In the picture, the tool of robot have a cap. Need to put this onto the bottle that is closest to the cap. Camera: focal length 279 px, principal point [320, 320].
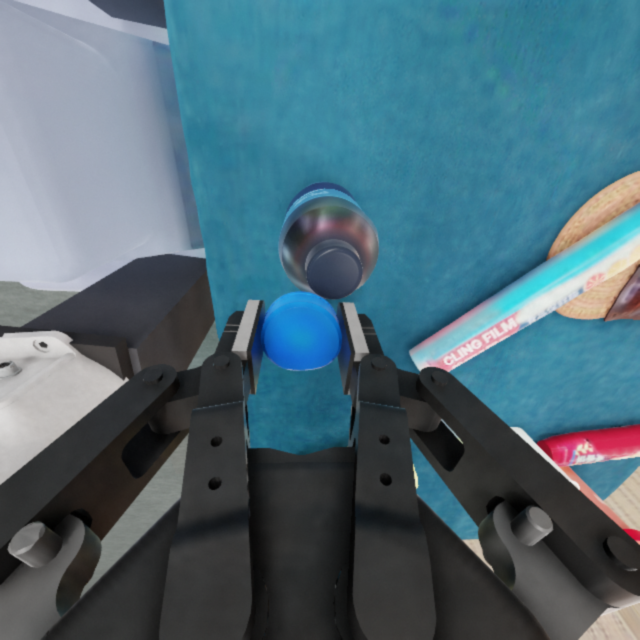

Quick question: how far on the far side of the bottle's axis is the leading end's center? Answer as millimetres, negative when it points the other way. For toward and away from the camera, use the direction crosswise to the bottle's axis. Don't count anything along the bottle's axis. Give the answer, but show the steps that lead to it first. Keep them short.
Leading end at [301, 327], bottle at [335, 275]
Gap along the axis ≈ 17.5 mm
Pushed straight on, it lands at [301, 309]
Its miss has a component of 30.8 px farther from the camera
Scale that way ≈ 1.83 px/mm
Offset = 30.8 / 1.83 = 16.8 mm
Final answer: 16.8
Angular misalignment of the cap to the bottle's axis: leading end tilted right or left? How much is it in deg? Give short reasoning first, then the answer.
Leading end at [301, 327]
10 mm back along its center line: [301, 336]
If it were straight, that would be at [300, 339]
The difference has a component of 0.6 px right
At about 2.33 px/mm, that's 0.6 / 2.33 = 0.3 mm
Its tail end leans asin(0.3 / 10) = 2° that way, so its leading end points left
Final answer: 2° left
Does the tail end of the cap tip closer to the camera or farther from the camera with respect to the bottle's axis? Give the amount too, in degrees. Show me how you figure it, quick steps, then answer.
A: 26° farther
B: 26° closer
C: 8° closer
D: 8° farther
If it were straight, the cap would be seen about 32° from end-on
It's seen about 24° from end-on
Its tail end leans 32 - 24 = 8° closer to the camera, so its leading end points farther from the camera
Final answer: C
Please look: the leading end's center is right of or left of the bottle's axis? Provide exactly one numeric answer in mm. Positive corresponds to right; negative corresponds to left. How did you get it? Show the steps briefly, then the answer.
Leading end at [301, 327], bottle at [335, 275]
Gap along the axis ≈ 17.5 mm
Pushed straight on, it lands at [301, 309]
Its miss has a component of 35.8 px left
Scale that way ≈ 2.0 px/mm
Offset = 35.8 / 2.0 = 17.9 mm
Final answer: -17.9
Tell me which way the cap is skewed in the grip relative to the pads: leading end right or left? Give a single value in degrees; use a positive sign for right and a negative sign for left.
0
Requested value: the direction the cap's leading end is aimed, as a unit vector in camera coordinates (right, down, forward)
[-0.06, -0.38, 0.92]
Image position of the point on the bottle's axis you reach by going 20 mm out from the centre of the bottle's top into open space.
[339, 292]
